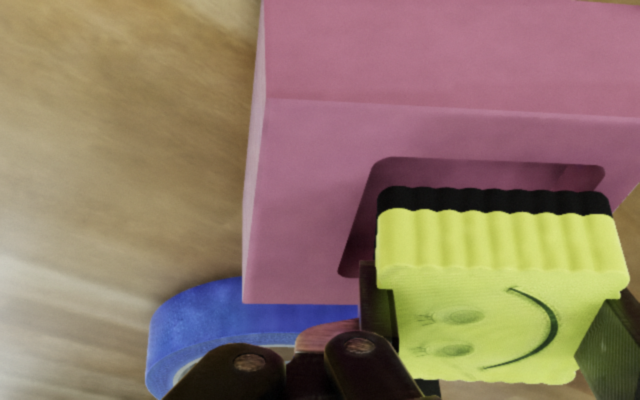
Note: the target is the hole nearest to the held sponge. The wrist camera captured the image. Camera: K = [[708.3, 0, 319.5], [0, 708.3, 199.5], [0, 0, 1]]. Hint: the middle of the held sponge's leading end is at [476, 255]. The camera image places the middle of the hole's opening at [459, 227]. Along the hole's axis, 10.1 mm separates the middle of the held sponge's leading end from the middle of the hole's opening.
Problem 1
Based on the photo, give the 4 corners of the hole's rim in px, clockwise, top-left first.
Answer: [375, 155], [613, 165], [522, 280], [334, 278]

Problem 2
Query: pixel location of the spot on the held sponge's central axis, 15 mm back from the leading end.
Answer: [482, 308]

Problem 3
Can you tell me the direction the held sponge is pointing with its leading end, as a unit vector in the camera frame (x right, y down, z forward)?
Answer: [0.05, -0.76, 0.64]

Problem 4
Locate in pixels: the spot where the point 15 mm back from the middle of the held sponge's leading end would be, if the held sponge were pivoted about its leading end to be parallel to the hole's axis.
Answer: [488, 311]

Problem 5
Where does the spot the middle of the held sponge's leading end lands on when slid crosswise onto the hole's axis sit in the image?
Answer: [466, 262]

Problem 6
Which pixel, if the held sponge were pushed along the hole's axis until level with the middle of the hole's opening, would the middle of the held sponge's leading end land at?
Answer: [469, 220]

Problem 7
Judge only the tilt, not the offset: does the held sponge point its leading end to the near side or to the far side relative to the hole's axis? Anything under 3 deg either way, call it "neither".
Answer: far side

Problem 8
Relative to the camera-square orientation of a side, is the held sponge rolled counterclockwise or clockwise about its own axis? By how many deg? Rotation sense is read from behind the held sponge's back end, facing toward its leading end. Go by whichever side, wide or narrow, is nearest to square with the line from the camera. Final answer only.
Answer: clockwise, 12.3 deg

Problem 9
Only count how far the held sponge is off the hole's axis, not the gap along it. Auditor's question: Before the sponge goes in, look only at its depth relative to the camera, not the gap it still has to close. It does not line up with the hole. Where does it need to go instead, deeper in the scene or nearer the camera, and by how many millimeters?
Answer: Deeper in the scene, 2.6 mm

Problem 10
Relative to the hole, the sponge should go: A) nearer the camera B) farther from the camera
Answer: B

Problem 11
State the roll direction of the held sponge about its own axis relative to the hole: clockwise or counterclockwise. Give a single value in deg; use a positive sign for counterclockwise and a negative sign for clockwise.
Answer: +9.0
